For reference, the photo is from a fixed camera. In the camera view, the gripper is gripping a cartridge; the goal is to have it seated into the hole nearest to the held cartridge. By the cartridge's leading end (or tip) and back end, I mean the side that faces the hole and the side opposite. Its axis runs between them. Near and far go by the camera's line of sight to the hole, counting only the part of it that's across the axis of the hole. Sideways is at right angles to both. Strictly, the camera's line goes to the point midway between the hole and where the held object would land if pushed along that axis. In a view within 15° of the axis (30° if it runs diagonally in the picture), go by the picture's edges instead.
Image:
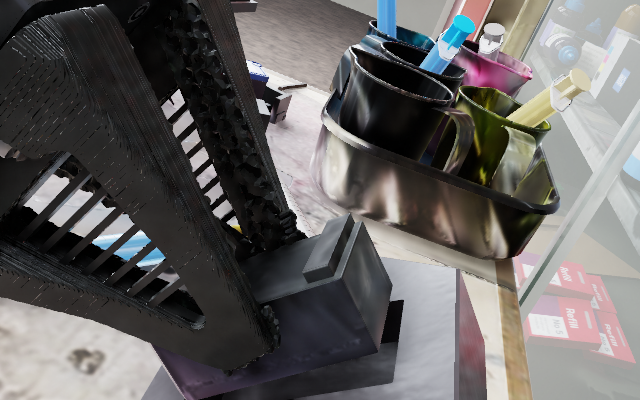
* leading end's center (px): (283,344)
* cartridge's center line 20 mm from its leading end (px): (247,279)
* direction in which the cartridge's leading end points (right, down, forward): [0.42, 0.86, 0.29]
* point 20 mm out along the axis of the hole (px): (258,295)
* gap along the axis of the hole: 0.41 cm
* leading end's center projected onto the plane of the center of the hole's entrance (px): (289,356)
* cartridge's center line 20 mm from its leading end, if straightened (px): (251,282)

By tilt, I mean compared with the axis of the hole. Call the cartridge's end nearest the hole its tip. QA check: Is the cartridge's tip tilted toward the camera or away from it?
The tip is tilted 7° toward the camera.

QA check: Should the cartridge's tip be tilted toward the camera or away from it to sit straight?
The tip should be tilted 7° away from the camera.

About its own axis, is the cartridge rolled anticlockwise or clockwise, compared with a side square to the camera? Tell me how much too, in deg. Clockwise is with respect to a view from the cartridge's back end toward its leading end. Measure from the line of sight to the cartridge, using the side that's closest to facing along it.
clockwise, 33°

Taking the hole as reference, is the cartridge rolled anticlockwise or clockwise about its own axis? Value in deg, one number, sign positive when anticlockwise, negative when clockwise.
1

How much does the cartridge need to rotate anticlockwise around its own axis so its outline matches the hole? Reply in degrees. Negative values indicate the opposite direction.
-1
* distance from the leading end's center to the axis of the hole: 0.01 cm
